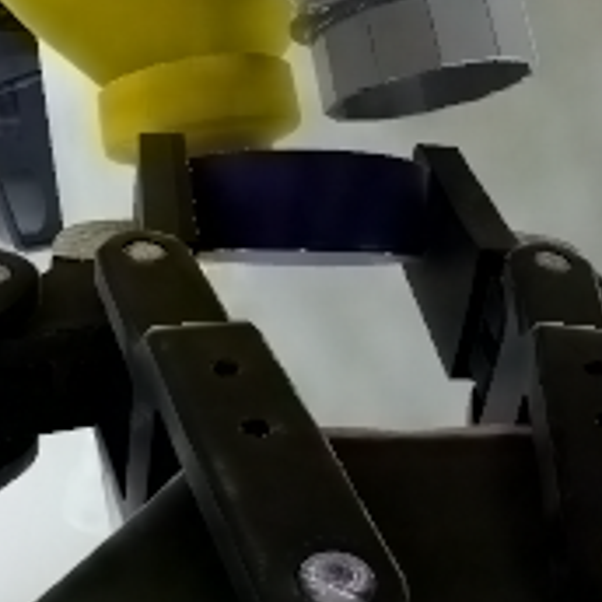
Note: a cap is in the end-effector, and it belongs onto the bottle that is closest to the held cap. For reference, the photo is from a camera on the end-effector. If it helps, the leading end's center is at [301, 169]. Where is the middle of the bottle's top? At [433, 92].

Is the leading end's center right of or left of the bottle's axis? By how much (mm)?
22.7 mm left
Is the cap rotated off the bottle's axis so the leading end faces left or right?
right
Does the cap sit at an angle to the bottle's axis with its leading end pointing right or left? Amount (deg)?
12 degrees right
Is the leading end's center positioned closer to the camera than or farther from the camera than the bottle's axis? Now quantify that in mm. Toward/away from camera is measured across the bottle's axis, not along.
Can't tell exactly from this view: somewhere between 1.0 mm closer and 10.0 mm farther. I'd look again from closer, or from another side.
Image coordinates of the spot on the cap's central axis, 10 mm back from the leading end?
[300, 232]
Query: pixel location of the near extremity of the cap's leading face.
[287, 148]
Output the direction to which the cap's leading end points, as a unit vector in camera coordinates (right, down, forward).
[0.04, -0.98, 0.19]
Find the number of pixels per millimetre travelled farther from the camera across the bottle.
1.4
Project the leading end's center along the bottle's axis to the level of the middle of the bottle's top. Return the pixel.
[293, 129]
